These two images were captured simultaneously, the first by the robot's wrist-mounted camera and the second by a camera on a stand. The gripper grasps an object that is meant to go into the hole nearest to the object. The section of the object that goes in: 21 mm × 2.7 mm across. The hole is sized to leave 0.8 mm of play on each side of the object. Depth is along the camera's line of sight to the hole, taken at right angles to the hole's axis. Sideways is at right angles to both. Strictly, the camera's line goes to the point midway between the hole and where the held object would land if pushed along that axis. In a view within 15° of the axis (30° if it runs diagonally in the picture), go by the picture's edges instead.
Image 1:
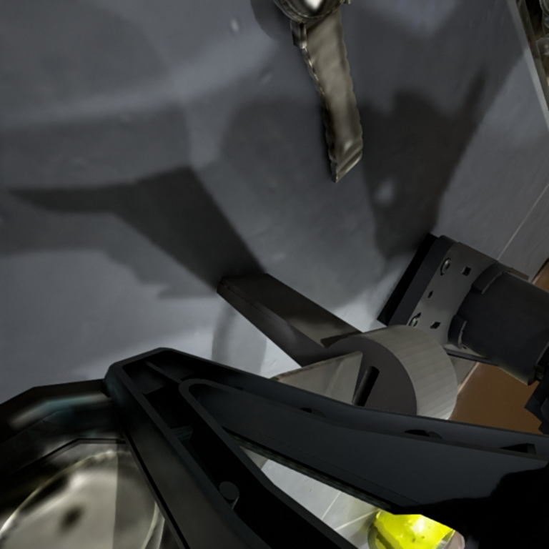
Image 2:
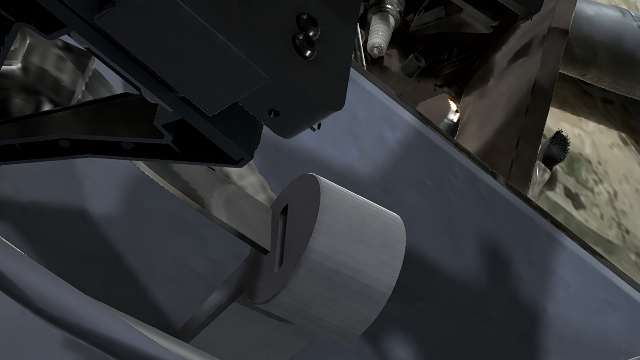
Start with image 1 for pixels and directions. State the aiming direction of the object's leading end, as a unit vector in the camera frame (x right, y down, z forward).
[0.63, -0.04, 0.78]
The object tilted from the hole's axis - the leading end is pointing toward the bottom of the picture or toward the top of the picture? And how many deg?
1 degree up
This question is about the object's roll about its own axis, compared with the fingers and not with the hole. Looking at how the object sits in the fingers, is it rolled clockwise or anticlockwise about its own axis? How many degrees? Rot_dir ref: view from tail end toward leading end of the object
15 degrees anticlockwise
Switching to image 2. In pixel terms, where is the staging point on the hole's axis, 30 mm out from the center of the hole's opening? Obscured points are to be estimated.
[183, 191]
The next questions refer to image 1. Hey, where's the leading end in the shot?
[354, 382]
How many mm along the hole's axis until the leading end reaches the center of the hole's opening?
2 mm
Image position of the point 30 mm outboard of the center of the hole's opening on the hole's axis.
[299, 422]
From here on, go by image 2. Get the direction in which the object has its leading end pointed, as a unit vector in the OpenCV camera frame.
[0.80, 0.47, 0.38]
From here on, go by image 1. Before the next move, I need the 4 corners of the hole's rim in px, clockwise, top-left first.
[369, 363], [380, 370], [353, 429], [343, 420]
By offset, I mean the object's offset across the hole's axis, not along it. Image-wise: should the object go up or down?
Down
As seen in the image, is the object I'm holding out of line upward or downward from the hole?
upward
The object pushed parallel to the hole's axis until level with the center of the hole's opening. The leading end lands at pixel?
[356, 381]
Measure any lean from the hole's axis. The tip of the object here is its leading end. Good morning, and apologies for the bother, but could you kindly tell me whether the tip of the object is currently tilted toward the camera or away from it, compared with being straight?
Away
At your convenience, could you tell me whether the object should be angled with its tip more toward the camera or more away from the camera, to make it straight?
Toward
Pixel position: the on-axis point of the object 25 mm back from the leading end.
[307, 401]
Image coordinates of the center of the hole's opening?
[361, 396]
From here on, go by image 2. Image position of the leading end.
[270, 232]
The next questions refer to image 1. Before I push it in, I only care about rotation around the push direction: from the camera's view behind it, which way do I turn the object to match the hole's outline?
Clockwise
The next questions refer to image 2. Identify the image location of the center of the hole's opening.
[281, 237]
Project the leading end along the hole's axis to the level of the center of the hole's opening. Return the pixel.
[275, 235]
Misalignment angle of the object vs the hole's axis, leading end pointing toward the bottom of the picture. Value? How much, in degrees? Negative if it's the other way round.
4
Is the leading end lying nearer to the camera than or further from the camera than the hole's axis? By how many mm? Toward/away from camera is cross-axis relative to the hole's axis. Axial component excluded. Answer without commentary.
5 mm further
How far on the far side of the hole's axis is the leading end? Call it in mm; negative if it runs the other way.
5
